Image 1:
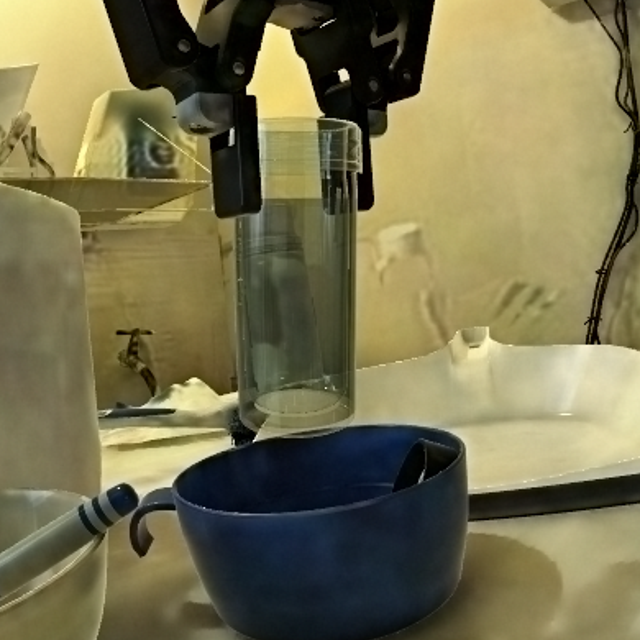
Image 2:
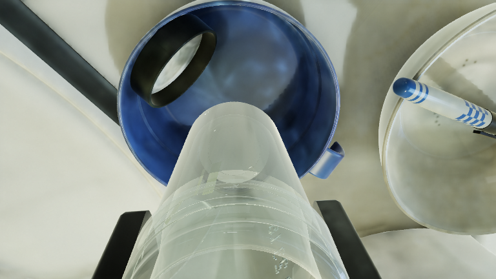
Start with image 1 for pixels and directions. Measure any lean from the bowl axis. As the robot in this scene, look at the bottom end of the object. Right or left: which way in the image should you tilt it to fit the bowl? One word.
right
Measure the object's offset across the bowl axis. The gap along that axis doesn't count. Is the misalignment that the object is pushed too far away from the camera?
Yes
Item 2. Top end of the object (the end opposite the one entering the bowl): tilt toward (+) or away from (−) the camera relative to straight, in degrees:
10°
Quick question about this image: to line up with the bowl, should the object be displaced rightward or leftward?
It should be displaced rightward.
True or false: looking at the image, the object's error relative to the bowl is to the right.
False
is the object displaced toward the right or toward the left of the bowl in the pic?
toward the left
